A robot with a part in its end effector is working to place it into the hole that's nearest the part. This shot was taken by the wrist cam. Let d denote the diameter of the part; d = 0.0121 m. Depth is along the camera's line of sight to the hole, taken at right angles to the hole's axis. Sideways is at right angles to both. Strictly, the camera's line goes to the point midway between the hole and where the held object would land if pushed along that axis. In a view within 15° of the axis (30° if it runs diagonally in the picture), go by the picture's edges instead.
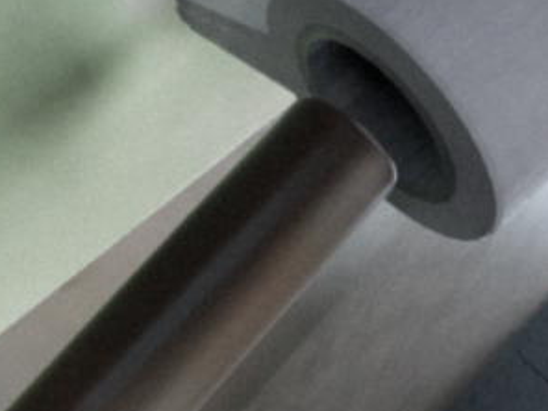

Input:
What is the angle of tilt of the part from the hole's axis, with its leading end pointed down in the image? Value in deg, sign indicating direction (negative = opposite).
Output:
-8
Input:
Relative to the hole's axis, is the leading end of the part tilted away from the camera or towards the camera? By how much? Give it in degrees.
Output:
towards, 5°
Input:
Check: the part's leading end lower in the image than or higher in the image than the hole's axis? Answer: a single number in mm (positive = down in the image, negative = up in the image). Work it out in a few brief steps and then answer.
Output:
Leading end at [350, 135], hole at [370, 114]
Gap along the axis ≈ 3.0 mm
Pushed straight in, it lands at [373, 116]
Its miss has a component of 3.3 px down in the image
Scale that way ≈ 10.66 px/mm
Offset = 3.3 / 10.66 = 0.3 mm
=> 0.3
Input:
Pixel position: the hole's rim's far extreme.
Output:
[346, 135]
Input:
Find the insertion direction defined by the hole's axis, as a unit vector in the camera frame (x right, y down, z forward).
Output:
[0.78, -0.57, 0.27]
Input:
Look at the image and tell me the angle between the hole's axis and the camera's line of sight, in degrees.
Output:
68°
